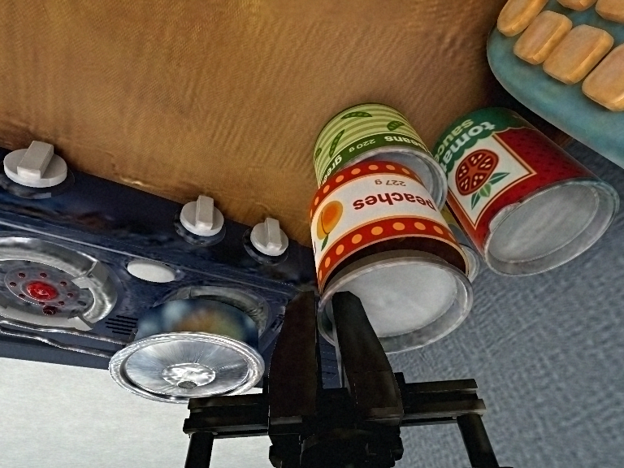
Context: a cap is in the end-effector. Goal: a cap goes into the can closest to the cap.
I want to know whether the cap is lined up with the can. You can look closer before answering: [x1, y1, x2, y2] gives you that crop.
[240, 100, 540, 400]
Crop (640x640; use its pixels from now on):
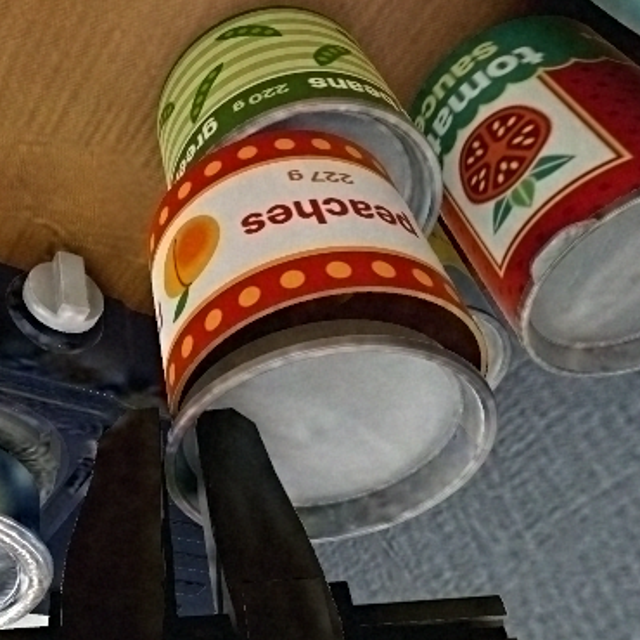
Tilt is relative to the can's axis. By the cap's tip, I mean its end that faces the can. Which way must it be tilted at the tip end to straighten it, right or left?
left
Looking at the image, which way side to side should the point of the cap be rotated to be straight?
Left
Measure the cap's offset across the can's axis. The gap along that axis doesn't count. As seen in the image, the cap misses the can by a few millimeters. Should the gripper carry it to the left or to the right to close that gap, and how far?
To the right, 3.2 mm
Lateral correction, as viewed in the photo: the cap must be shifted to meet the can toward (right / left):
Right
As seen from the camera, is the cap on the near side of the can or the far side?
far
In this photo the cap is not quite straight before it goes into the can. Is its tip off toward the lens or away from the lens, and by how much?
Away from the lens, 2°
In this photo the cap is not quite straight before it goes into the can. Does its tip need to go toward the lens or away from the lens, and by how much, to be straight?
Toward the lens, 2°
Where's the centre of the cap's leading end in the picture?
(318, 421)
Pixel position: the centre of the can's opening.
(327, 400)
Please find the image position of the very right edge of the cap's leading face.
(465, 382)
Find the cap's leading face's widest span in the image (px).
296 px
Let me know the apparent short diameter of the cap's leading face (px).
175 px
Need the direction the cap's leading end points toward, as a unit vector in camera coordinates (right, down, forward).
[-0.06, -0.67, 0.74]
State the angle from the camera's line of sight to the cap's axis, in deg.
54 degrees
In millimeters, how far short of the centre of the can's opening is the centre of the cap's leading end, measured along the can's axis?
2.2 mm
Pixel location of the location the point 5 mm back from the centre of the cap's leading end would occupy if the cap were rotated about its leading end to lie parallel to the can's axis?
(324, 441)
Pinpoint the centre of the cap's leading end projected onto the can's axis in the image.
(330, 408)
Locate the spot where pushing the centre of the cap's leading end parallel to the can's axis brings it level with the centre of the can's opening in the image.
(315, 413)
